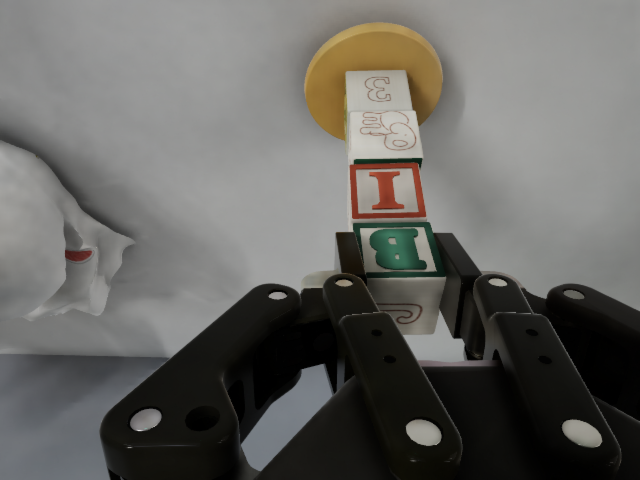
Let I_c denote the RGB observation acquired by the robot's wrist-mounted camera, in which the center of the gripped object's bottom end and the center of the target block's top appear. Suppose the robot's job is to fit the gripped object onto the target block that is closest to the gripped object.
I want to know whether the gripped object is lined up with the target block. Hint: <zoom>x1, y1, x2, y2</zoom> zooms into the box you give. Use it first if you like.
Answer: <zoom>260, 140, 480, 360</zoom>
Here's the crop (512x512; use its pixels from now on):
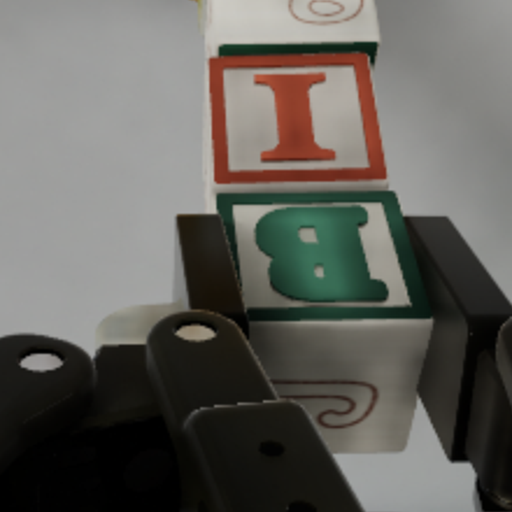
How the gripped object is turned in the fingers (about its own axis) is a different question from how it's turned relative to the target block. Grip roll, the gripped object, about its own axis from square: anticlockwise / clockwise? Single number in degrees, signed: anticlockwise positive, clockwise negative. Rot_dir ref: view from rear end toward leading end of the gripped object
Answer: +1
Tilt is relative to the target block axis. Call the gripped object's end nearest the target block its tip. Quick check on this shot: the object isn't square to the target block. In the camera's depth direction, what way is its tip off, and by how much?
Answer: Away from the camera, 15°
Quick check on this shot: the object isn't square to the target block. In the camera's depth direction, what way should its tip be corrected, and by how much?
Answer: Toward the camera, 15°
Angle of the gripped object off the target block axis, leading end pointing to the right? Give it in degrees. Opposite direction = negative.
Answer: -3
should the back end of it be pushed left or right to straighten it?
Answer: left
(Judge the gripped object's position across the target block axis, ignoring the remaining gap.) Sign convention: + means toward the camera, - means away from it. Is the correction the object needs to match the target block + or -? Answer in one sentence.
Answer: The correction is -.
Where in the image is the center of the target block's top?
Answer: [293, 235]
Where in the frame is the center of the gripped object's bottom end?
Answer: [296, 258]
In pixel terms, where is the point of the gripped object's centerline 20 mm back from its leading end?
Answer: [312, 344]
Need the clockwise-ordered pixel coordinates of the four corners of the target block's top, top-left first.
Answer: [210, 185], [392, 181], [367, 278], [207, 281]
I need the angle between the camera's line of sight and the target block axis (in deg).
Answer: 56
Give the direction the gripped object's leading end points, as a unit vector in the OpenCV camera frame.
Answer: [-0.01, -0.65, 0.76]
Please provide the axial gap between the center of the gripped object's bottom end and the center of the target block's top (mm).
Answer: 8
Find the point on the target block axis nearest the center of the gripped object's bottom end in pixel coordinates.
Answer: [297, 274]
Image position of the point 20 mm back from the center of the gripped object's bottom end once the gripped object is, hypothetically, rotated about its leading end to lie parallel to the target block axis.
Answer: [307, 363]
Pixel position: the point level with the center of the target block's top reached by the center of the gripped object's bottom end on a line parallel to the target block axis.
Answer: [293, 219]
